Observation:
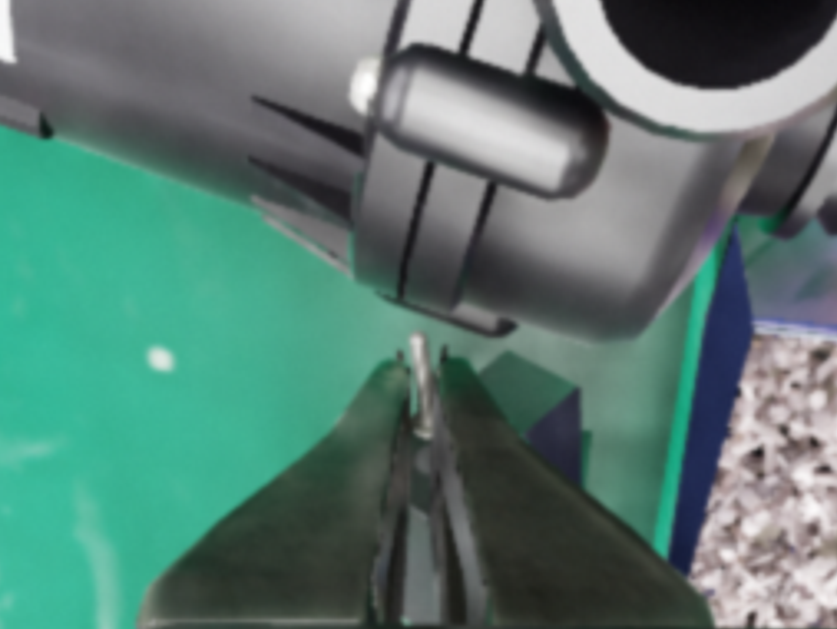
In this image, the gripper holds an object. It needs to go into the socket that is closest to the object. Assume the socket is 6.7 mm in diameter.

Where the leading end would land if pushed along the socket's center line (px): [432, 440]
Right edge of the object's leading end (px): [450, 427]
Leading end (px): [431, 430]
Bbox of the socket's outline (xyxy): [414, 443, 458, 475]
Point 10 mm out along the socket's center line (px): [430, 411]
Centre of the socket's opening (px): [436, 458]
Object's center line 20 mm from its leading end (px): [417, 331]
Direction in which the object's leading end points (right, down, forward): [0.08, 0.75, 0.66]
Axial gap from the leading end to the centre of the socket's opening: 2.4 mm

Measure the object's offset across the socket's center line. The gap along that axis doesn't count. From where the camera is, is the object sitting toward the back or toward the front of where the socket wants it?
back

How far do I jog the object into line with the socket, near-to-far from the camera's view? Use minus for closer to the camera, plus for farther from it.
-4.0 mm

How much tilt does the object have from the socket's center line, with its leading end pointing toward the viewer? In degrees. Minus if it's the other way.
0

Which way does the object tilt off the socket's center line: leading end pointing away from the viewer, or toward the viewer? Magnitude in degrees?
0 degrees
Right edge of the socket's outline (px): [458, 455]
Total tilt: 1 degree
